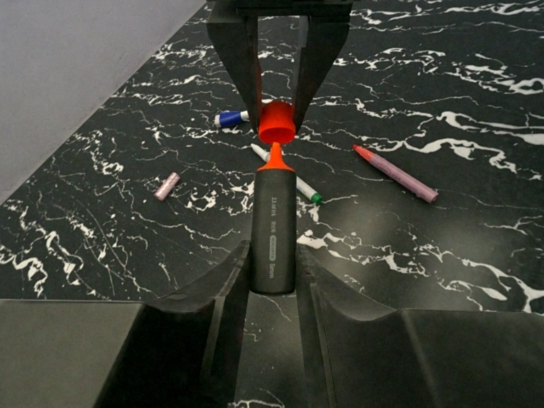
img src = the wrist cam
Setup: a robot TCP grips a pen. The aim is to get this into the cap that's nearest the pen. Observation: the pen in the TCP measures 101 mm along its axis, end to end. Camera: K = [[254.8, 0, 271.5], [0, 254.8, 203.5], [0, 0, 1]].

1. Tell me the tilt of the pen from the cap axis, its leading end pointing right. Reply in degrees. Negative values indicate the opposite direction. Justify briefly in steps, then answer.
Leading end at (276, 142)
50 mm back along its center line: (274, 206)
If it were straight, that would be at (275, 201)
The difference has a component of 1.5 px left
At about 1.66 px/mm, that's 1.5 / 1.66 = 0.9 mm
Its rear end leans asin(0.9 / 50) = 1° that way, so its leading end points right
So: 1
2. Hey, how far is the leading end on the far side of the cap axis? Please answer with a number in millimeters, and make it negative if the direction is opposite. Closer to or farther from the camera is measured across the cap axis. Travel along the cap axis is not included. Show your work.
Leading end at (276, 142), cap at (277, 136)
Gap along the axis ≈ 11.2 mm
Pushed straight in, it lands at (276, 131)
Its miss has a component of 4.8 px towards the camera
Scale that way ≈ 1.07 px/mm
Offset = 4.8 / 1.07 = 4.5 mm
So: -4.5
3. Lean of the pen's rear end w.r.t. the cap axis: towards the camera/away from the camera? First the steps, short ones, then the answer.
If it were straight, the pen would be seen about 43° from end-on
It's seen about 50° from end-on
Its rear end leans 50 - 43 = 7° away from the camera, so its leading end points towards the camera
So: away
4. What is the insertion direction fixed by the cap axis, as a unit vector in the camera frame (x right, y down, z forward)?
[0.01, -0.83, 0.55]
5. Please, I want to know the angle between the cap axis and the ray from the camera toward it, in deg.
42°
